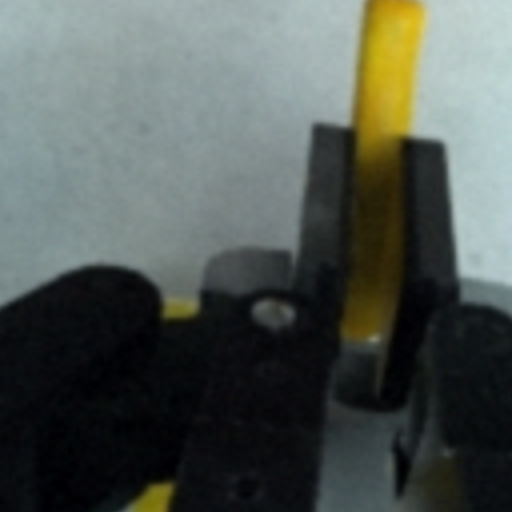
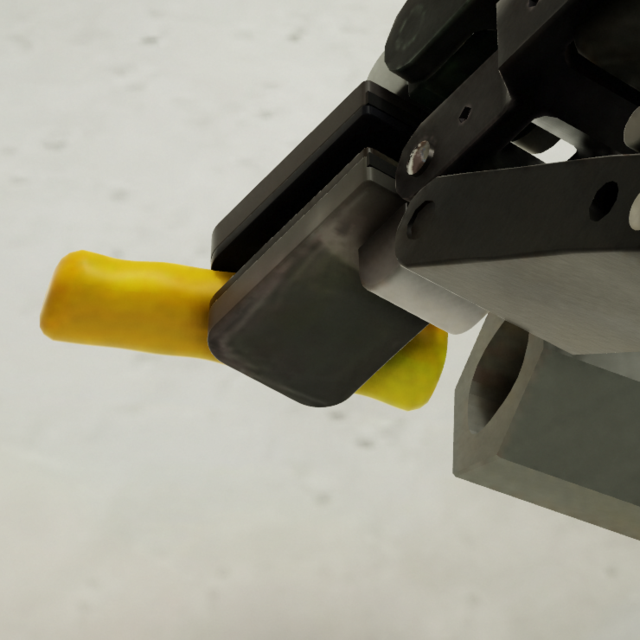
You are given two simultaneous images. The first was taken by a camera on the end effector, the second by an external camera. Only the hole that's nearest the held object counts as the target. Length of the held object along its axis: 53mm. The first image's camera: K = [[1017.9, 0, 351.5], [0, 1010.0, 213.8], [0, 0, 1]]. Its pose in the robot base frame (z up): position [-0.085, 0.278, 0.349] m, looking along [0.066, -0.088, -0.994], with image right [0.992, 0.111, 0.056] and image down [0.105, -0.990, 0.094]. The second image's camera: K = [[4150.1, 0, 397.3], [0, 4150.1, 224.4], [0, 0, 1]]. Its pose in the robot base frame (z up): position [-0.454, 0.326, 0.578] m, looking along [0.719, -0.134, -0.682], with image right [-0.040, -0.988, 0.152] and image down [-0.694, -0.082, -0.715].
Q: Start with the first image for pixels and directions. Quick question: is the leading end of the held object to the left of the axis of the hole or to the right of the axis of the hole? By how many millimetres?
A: 5 mm left

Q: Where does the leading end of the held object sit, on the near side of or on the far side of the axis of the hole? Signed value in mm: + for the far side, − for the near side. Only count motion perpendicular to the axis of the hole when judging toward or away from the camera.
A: -2

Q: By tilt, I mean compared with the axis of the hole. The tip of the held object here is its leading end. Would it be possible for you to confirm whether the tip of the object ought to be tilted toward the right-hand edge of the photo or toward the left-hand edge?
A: It ought to be tilted toward the left-hand edge.

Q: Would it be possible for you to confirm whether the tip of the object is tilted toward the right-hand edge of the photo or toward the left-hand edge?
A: It is tilted toward the right-hand edge.

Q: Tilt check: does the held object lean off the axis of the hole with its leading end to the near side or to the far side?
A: Near side

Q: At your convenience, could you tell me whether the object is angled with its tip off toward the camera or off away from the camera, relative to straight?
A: Toward
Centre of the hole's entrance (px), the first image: (366, 380)
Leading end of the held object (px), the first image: (346, 331)
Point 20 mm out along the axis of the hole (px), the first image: (390, 271)
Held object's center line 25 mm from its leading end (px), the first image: (370, 178)
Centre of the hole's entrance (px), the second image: (497, 369)
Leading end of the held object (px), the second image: (441, 365)
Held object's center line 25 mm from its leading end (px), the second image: (257, 330)
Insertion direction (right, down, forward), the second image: [0.90, 0.33, 0.28]
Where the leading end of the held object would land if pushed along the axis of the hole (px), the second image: (503, 387)
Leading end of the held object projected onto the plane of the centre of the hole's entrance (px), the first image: (335, 381)

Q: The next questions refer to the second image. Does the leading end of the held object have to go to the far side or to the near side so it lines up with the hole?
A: Far side

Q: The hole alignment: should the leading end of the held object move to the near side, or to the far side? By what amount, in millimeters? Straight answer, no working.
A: 5 mm to the far side

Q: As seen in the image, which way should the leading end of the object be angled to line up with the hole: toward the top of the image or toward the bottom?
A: bottom

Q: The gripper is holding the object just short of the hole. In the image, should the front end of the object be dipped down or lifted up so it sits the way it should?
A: down
